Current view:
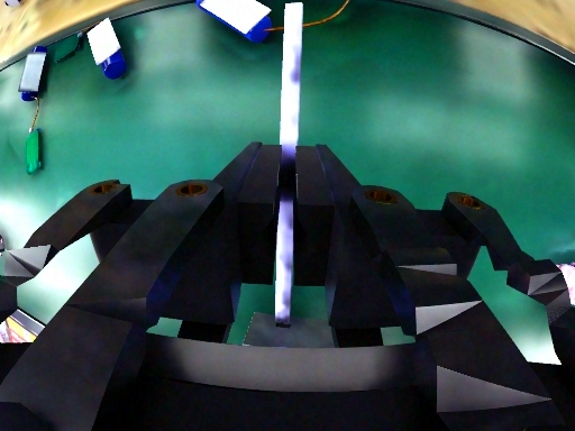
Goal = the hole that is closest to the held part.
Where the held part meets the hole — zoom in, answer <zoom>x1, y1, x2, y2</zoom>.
<zoom>210, 240, 330, 360</zoom>
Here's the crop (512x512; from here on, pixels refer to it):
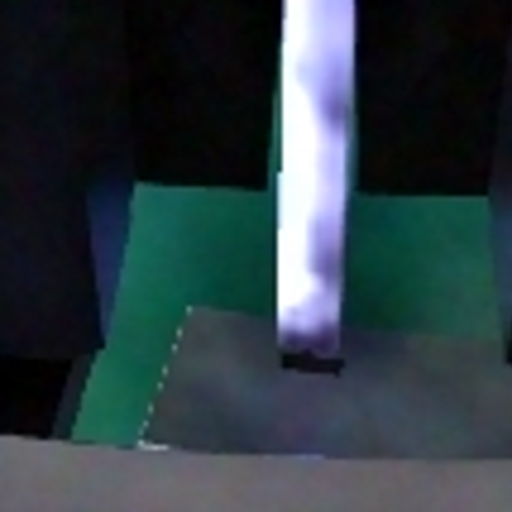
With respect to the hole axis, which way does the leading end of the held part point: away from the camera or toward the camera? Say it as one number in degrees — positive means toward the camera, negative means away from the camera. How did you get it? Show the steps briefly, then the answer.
Leading end at (308, 345)
30 mm back along its center line: (317, 114)
If it were straight, that would be at (315, 125)
The difference has a component of 11.8 px away from the camera
At about 5.28 px/mm, that's 11.8 / 5.28 = 2.2 mm
Its tail end leans asin(2.2 / 30) = 4° that way, so its leading end points toward the camera
Answer: 4
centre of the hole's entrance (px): (309, 363)
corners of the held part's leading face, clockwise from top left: (283, 335), (339, 345), (334, 356), (278, 345)
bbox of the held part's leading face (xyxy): [278, 335, 339, 356]
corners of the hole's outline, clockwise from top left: (280, 351), (343, 359), (340, 376), (275, 367)
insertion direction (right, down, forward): [-0.03, 0.93, 0.37]
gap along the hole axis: 2.7 mm
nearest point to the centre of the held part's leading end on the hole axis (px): (310, 347)
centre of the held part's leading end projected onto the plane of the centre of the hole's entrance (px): (308, 362)
